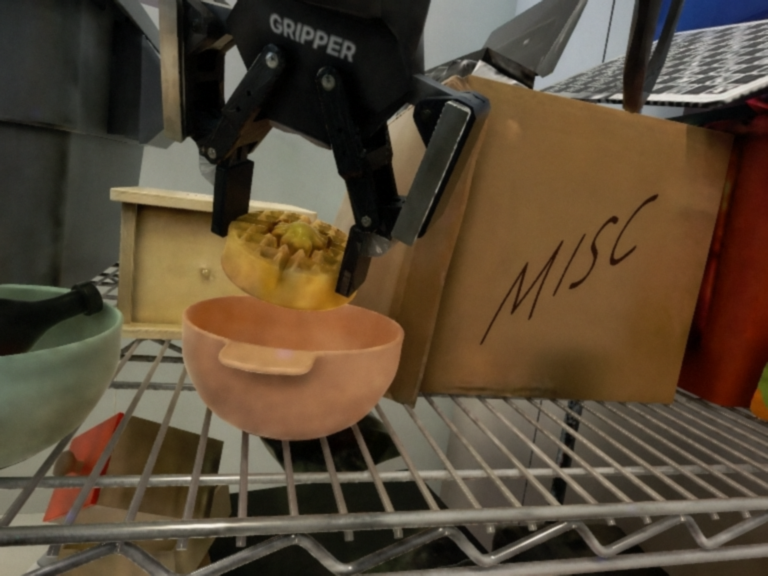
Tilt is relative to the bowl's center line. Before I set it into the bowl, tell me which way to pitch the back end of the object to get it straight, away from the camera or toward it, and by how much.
Away from the camera by 20°

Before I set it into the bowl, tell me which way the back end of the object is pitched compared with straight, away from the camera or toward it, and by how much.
Toward the camera by 20°

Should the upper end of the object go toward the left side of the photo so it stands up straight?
Yes

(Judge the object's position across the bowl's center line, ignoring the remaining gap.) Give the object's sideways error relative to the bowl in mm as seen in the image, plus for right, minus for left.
-6.2 mm

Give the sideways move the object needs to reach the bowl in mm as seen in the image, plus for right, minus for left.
+6.2 mm

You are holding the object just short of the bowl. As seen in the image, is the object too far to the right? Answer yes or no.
No
